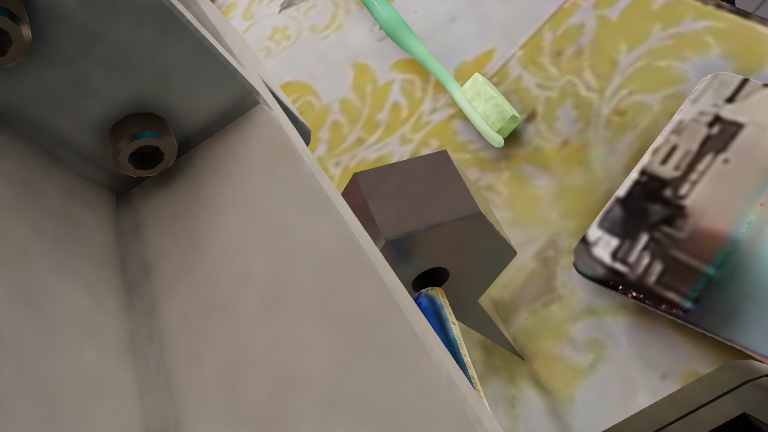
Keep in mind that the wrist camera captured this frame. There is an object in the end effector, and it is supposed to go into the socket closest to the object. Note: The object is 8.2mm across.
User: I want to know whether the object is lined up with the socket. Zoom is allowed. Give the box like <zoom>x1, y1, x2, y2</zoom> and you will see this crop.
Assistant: <zoom>350, 230, 470, 350</zoom>
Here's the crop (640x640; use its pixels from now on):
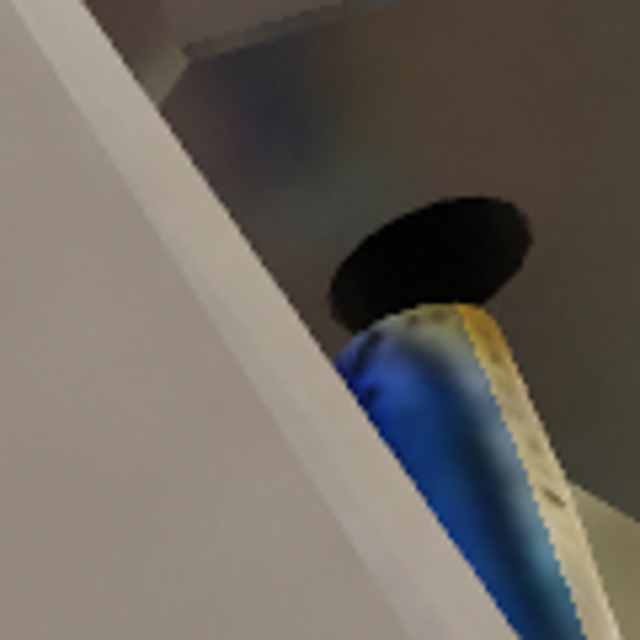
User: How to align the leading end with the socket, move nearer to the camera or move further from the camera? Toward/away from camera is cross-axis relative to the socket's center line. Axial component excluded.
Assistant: further
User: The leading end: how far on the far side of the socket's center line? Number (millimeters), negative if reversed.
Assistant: -2.2
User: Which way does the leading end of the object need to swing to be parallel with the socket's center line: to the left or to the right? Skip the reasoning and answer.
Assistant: left
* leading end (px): (413, 357)
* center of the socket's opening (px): (430, 268)
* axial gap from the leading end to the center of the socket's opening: 5.2 mm
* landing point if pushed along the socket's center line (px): (371, 267)
